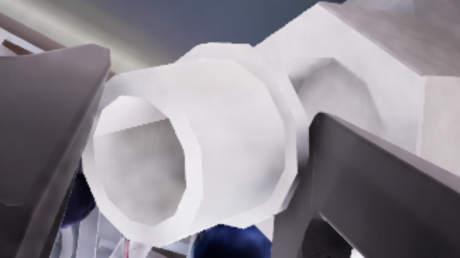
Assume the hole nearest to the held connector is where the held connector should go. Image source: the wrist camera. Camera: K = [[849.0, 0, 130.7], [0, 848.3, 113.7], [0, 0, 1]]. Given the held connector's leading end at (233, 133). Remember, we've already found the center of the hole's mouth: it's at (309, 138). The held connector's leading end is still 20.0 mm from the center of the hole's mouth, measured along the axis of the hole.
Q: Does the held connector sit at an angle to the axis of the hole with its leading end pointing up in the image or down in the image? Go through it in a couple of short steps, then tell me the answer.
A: Leading end at (233, 133)
10 mm back along its center line: (180, 148)
If it were straight, that would be at (177, 134)
The difference has a component of 13.8 px down in the image
At about 8.29 px/mm, that's 13.8 / 8.29 = 1.7 mm
Its back end leans asin(1.7 / 10) = 10° that way, so its leading end points up in the image
Answer: Up
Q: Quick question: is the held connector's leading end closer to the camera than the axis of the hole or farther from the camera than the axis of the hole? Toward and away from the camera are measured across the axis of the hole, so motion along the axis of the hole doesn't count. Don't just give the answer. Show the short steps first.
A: Leading end at (233, 133), hole at (309, 138)
Gap along the axis ≈ 20.0 mm
Pushed straight in, it lands at (325, 130)
Its miss has a component of 16.5 px closer to the camera
Scale that way ≈ 5.7 px/mm
Offset = 16.5 / 5.7 = 2.9 mm
Answer: Closer
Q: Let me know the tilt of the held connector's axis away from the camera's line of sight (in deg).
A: 41
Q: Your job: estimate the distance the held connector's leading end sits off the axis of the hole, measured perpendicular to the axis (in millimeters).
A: 3.1
